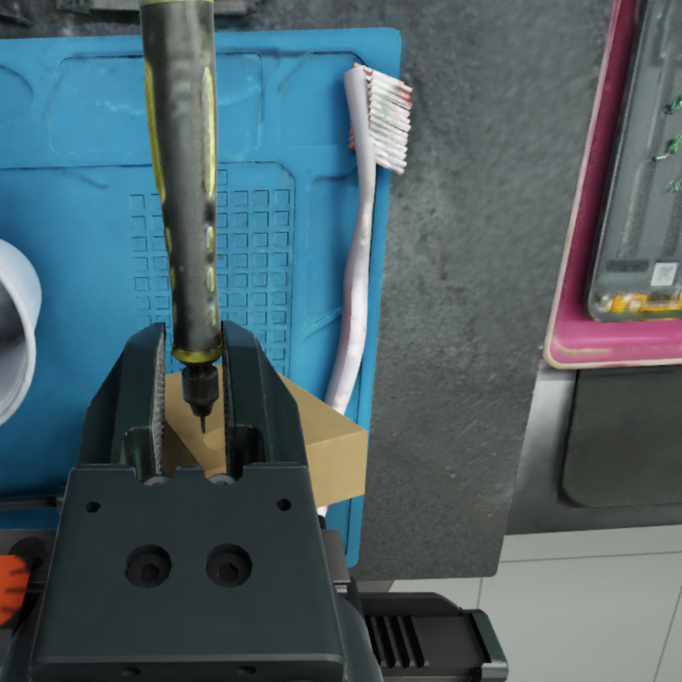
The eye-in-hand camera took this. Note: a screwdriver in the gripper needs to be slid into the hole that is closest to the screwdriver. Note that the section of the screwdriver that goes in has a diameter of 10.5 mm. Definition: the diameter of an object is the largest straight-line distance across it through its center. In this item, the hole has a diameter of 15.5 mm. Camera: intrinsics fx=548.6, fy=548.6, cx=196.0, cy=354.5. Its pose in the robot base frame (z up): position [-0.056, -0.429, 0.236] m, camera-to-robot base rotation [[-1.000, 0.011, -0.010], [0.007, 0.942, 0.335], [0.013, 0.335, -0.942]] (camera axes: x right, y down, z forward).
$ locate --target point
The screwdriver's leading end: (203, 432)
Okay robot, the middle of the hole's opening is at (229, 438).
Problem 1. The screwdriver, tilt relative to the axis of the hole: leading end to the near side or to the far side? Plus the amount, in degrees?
6 degrees to the far side

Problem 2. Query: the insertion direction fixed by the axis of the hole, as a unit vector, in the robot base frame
[-0.05, 1.00, 0.00]

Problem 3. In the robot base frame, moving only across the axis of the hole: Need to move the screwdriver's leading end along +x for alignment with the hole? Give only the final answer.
no

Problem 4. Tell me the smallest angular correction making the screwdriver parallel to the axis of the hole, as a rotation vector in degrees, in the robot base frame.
[6, 0, 0]

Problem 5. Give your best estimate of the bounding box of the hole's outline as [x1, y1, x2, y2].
[203, 427, 254, 451]

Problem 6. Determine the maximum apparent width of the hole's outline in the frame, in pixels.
51

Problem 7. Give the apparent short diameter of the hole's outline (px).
24

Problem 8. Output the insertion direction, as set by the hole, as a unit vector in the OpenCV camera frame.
[0.06, 0.94, 0.34]

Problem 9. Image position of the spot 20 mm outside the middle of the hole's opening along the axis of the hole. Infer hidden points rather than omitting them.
(226, 377)

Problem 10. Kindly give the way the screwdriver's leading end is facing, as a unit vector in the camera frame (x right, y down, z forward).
[0.06, 0.90, 0.44]

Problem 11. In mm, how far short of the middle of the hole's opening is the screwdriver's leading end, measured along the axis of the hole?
3 mm

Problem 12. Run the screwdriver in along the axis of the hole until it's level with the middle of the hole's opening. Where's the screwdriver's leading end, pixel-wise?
(204, 440)

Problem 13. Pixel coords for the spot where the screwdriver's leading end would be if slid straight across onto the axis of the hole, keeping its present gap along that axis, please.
(228, 431)
